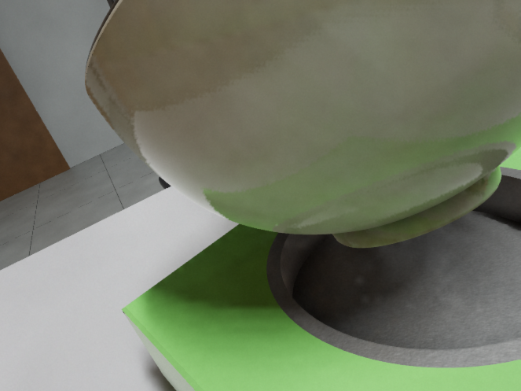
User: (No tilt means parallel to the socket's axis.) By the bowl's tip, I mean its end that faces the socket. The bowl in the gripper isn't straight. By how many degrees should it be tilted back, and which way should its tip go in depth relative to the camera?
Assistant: 14°, tip away from the camera

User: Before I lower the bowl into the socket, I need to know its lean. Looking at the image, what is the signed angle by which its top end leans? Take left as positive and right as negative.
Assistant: 16°

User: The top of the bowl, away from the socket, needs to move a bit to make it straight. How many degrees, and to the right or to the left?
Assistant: 16° to the right

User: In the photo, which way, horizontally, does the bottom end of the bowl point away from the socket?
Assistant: Right
